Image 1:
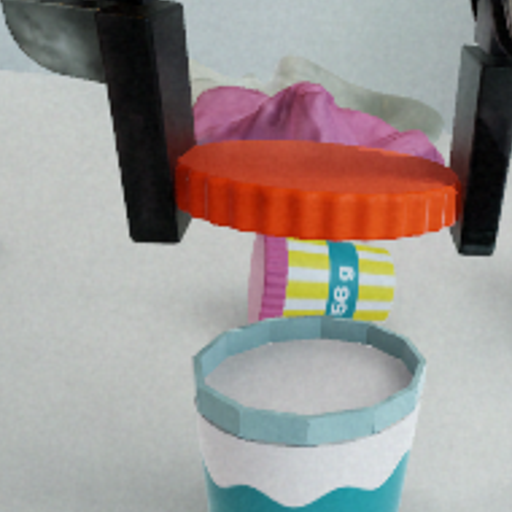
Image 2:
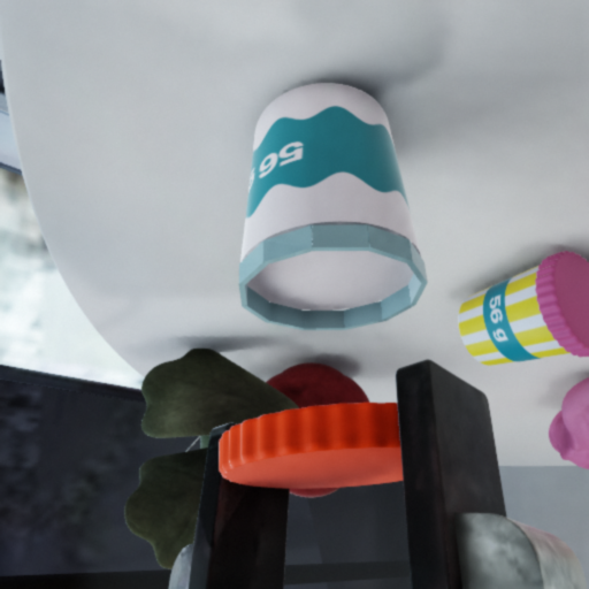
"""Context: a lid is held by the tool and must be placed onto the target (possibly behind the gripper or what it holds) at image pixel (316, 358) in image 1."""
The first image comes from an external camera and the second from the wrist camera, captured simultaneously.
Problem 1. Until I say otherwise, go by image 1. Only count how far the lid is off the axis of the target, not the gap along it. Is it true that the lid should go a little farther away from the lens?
No
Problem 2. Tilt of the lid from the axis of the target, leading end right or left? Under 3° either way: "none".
none
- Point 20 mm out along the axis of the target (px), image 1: [319, 269]
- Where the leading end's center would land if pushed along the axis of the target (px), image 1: [320, 357]
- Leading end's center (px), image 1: [327, 203]
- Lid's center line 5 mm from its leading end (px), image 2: [341, 457]
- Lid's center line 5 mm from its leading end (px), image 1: [327, 177]
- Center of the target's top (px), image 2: [331, 295]
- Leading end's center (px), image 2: [339, 434]
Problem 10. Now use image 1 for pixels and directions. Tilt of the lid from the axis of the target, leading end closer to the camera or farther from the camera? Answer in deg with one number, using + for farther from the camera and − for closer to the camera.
-1
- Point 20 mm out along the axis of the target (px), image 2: [336, 373]
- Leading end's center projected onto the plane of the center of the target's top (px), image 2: [330, 297]
